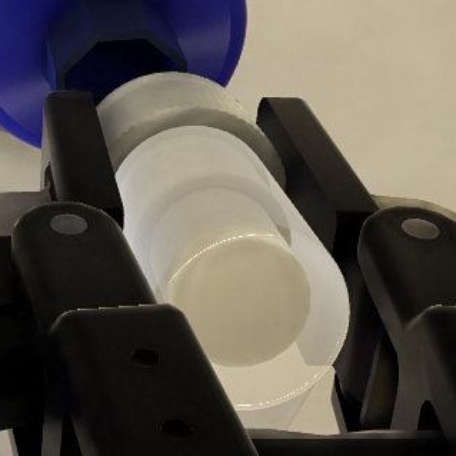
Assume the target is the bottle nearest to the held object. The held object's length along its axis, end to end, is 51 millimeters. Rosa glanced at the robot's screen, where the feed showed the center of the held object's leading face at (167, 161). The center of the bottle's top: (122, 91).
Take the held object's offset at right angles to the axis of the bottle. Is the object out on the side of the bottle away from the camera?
Yes

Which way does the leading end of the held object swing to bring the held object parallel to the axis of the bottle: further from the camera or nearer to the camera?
Nearer

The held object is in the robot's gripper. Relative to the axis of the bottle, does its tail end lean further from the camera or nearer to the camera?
Nearer

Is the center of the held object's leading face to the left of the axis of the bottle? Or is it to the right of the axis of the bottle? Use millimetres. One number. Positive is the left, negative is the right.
-3

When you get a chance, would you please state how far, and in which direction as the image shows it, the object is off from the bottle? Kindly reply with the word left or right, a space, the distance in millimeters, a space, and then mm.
right 3 mm

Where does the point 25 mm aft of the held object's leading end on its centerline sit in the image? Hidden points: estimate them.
(201, 227)

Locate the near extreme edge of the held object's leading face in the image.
(137, 77)

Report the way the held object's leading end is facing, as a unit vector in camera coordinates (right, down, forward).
[-0.06, -0.24, 0.97]

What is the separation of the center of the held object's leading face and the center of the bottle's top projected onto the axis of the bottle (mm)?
13 mm

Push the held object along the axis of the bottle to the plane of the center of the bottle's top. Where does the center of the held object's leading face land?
(151, 117)

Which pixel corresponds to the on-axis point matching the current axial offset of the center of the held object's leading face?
(136, 133)

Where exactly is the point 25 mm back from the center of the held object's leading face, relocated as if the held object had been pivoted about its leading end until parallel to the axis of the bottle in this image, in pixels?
(205, 265)
